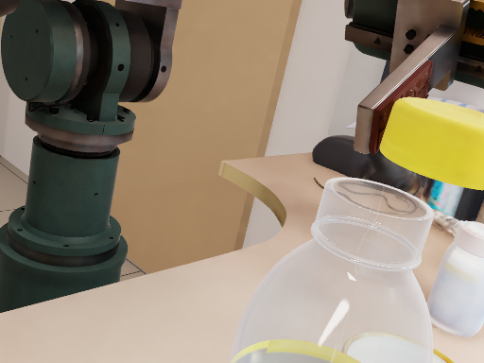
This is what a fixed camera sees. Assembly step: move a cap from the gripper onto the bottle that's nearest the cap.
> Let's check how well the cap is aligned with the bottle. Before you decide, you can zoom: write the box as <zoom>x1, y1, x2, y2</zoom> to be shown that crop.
<zoom>184, 0, 484, 300</zoom>
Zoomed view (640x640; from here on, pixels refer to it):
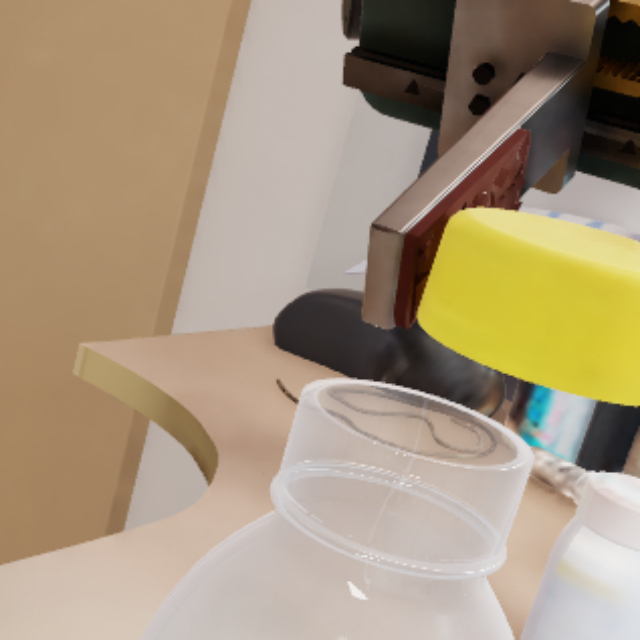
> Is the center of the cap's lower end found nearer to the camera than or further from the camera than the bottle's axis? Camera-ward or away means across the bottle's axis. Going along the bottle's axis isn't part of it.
Nearer
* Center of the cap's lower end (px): x=550, y=354
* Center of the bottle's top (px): x=416, y=422
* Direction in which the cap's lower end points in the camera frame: [-0.21, 0.92, 0.32]
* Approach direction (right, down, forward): [-0.21, 0.93, 0.31]
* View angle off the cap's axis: 77 deg
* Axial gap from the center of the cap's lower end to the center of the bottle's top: 17.1 mm
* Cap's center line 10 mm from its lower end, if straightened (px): x=572, y=290
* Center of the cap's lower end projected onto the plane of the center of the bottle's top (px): x=514, y=460
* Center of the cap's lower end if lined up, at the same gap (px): x=448, y=319
